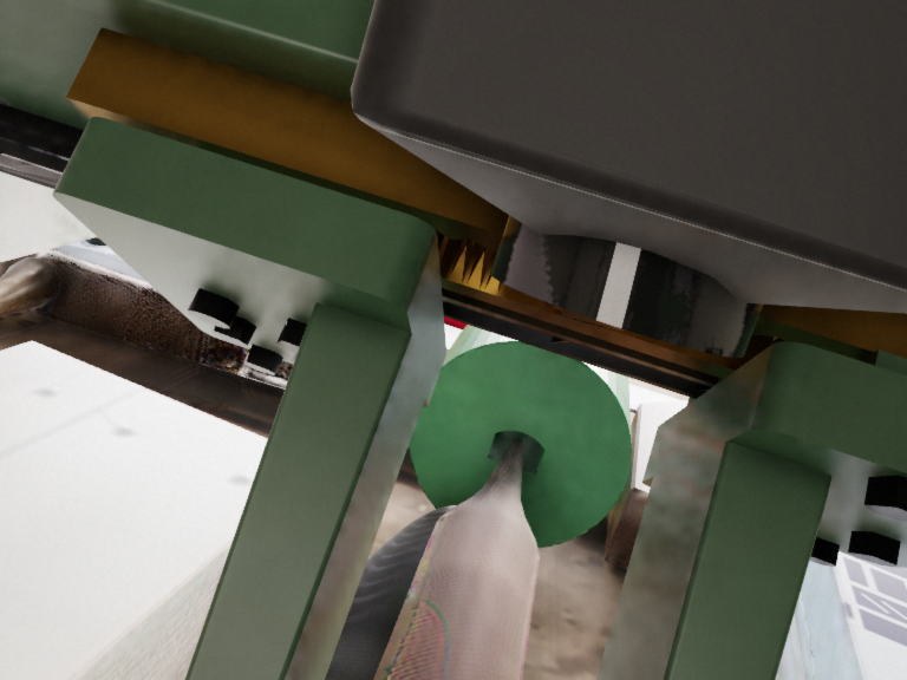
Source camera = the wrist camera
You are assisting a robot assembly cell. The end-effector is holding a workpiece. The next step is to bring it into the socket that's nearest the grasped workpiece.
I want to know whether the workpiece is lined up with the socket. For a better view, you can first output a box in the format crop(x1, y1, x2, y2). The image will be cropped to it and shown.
crop(450, 370, 570, 490)
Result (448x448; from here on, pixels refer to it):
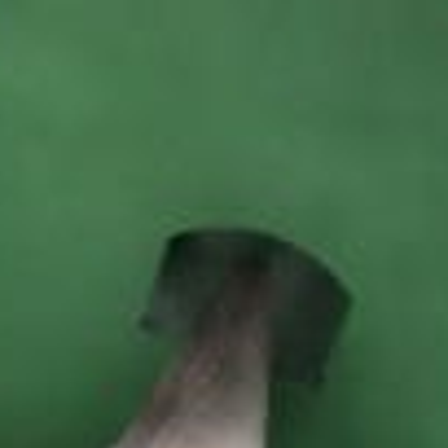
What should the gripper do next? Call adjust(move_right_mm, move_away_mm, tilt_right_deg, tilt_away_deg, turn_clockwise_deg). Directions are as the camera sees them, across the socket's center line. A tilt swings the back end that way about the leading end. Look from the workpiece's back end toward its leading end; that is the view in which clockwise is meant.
adjust(0.2, 1.6, 0, 0, 0)
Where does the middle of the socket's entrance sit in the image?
[250, 297]
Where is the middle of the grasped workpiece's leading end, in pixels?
[251, 281]
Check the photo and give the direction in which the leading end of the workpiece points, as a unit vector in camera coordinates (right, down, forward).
[0.19, -0.27, 0.95]
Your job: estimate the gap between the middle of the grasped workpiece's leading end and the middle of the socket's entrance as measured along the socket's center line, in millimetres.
1 mm
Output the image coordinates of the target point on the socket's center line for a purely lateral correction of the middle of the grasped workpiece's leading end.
[249, 303]
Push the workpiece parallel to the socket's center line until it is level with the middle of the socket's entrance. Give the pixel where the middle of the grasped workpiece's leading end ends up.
[253, 275]
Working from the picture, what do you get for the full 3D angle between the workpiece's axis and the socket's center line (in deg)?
0°
